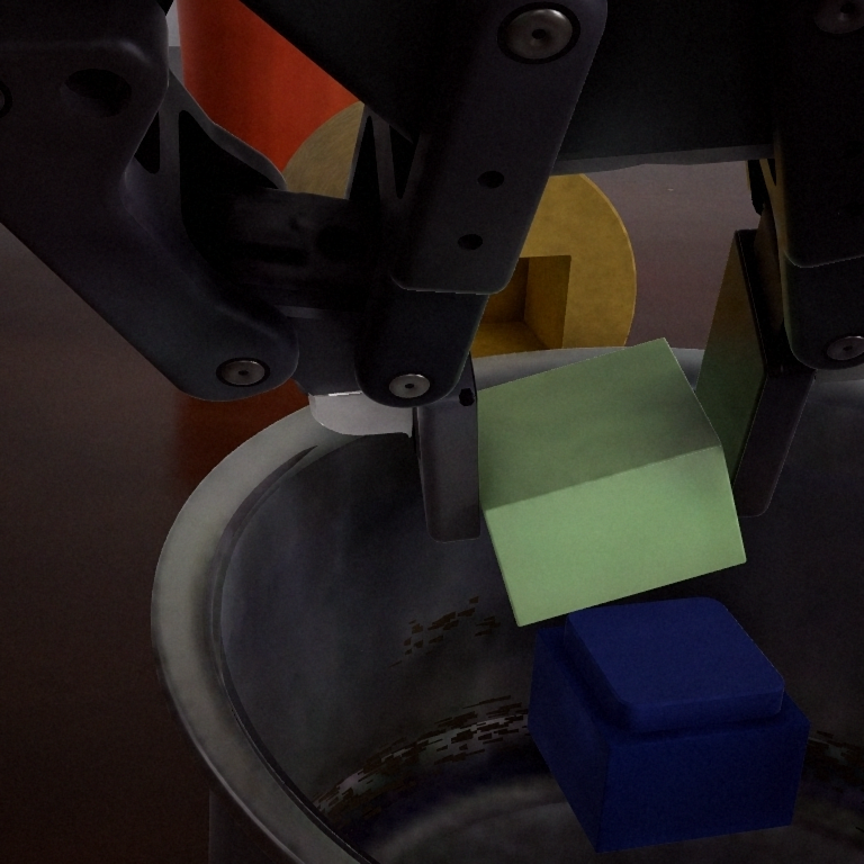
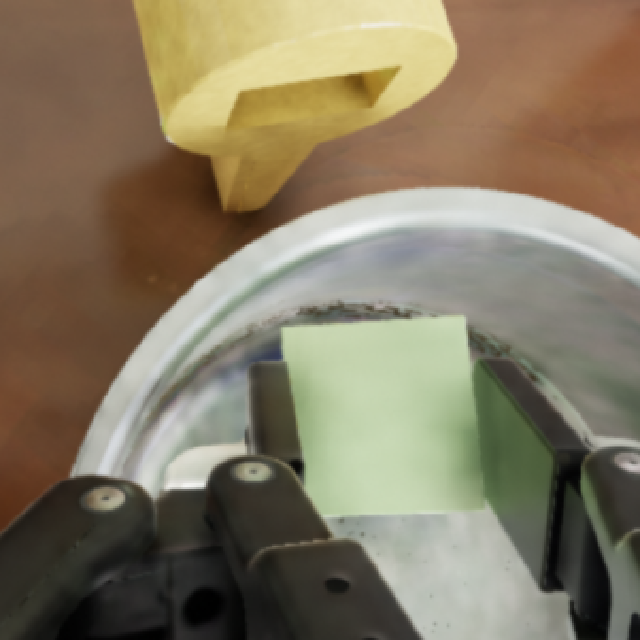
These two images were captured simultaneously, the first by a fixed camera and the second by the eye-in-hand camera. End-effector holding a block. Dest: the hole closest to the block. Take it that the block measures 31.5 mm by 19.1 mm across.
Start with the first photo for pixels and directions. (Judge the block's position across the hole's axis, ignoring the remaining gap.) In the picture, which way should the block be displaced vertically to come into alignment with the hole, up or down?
Down

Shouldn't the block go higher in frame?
No

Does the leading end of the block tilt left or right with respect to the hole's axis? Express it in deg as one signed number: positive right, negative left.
11

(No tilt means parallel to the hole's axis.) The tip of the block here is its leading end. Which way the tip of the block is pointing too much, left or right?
It points too much to the right.

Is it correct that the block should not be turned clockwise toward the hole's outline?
No

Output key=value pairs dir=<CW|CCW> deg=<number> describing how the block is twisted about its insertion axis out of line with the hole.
dir=CCW deg=19

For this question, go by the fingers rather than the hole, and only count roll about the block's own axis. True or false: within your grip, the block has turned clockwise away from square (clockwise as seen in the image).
False

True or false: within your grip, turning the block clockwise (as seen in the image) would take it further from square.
False

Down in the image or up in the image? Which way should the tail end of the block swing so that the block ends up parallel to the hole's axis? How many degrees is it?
Up, 1 degree
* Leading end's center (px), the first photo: (573, 422)
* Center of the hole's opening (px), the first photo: (476, 315)
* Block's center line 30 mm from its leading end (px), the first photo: (614, 531)
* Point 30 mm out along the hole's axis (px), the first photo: (537, 389)
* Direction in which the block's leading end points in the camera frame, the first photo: [-0.11, -0.48, 0.87]
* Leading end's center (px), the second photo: (373, 328)
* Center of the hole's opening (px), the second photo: (310, 99)
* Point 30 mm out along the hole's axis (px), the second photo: (350, 243)
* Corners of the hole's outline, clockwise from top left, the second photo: (239, 90), (403, 65), (371, 107), (223, 131)
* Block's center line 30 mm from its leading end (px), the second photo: (387, 501)
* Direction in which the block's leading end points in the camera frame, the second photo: [-0.04, -0.96, 0.27]
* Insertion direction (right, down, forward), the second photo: [-0.23, -0.94, 0.26]
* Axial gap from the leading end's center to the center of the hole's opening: 46.6 mm
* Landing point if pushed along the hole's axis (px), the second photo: (308, 95)
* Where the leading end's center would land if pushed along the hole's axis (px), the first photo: (472, 301)
